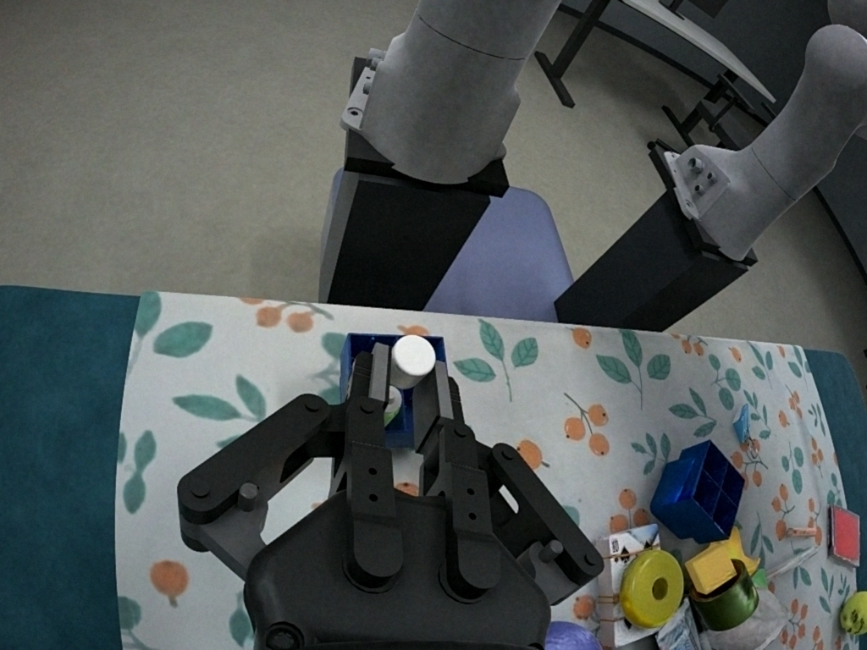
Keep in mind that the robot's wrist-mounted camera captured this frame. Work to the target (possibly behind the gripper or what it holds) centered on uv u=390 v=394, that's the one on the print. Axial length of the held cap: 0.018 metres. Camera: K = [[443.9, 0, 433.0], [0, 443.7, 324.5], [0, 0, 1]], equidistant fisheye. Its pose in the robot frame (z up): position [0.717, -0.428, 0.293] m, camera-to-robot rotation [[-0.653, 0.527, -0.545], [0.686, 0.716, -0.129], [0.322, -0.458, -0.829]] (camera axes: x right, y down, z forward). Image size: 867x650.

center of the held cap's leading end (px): (401, 369)
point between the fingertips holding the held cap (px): (402, 378)
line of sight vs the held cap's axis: 27 degrees
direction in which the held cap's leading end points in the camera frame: [-0.36, 0.42, 0.83]
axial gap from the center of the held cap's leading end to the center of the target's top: 36.5 mm
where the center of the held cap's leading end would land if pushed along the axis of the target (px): (383, 396)
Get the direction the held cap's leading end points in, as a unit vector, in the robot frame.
[0.00, -0.05, -1.00]
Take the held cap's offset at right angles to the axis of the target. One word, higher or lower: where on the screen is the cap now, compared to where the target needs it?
lower
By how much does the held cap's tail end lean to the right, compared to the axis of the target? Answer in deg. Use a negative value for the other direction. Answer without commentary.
2
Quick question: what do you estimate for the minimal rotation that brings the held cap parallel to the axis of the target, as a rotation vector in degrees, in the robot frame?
[3, 0, 0]
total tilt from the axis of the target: 3 degrees
